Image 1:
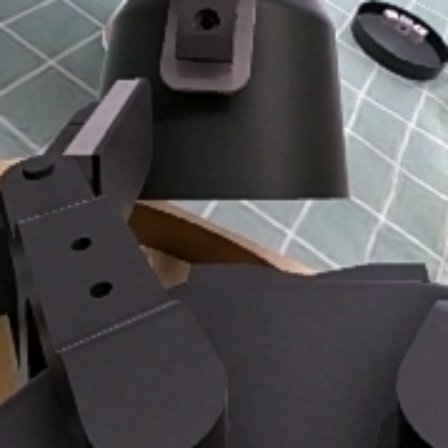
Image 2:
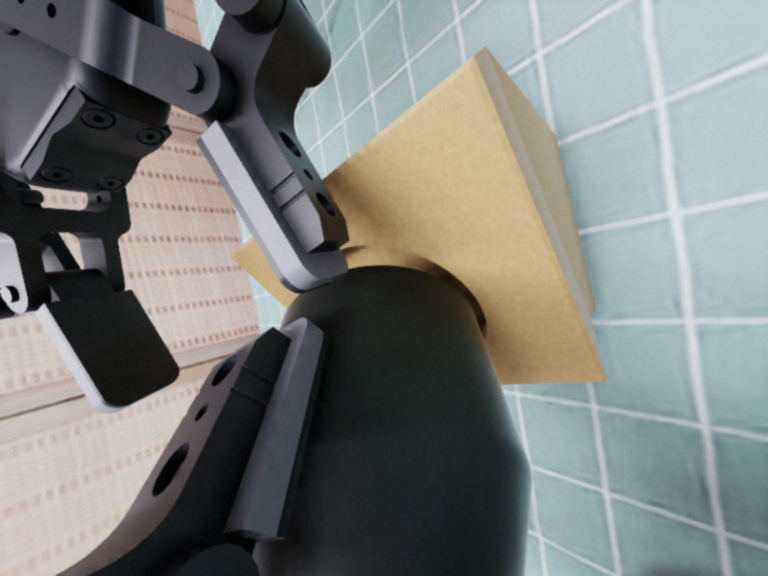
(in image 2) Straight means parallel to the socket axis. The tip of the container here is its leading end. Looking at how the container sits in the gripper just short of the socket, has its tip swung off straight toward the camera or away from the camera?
Its tip has swung 14° away from the camera.
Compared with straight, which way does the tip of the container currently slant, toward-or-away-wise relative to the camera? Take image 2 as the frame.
Away from the camera
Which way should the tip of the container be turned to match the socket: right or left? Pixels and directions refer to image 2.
Right
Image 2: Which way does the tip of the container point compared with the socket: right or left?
Left
